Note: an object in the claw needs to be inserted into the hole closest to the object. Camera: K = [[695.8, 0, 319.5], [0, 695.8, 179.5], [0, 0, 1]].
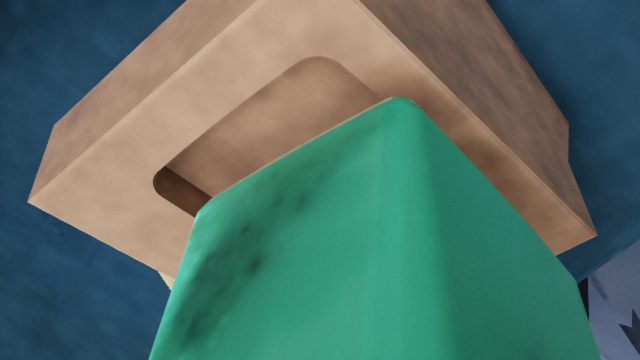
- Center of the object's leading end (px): (391, 236)
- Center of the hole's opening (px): (331, 199)
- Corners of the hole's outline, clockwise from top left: (138, 184), (319, 41), (512, 214), (340, 306)
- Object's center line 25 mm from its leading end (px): (392, 329)
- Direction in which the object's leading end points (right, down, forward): [0.06, -0.72, 0.69]
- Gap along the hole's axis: 19.2 mm
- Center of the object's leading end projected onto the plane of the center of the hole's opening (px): (383, 176)

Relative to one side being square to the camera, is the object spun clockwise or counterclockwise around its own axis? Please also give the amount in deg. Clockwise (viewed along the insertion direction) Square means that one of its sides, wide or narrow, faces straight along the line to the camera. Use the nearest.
Counterclockwise, 35 deg

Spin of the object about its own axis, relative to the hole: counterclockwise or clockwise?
Clockwise

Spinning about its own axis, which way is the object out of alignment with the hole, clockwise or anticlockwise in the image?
It's out clockwise.

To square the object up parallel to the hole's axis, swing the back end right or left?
Right

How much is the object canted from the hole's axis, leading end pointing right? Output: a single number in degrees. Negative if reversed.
5

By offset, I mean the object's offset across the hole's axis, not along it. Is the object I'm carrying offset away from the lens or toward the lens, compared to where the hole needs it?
It's offset toward the lens.

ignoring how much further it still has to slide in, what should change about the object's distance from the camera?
make it farther
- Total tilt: 5 deg
